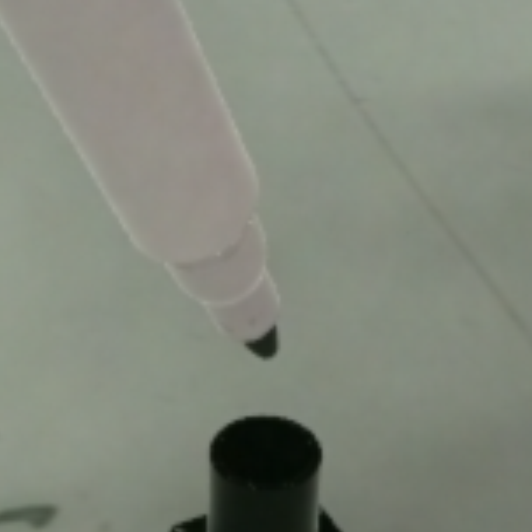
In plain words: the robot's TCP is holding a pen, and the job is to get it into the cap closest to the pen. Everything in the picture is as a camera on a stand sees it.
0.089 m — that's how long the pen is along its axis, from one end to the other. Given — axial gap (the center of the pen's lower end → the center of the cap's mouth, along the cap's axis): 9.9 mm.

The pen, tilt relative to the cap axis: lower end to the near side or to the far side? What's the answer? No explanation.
Far side
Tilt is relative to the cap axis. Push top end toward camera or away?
away
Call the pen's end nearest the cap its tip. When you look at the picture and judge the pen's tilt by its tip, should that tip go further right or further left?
The tip should go further left.
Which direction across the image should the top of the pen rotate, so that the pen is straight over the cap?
Right
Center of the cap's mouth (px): [265, 451]
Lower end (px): [267, 350]
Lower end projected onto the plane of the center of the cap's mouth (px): [263, 451]
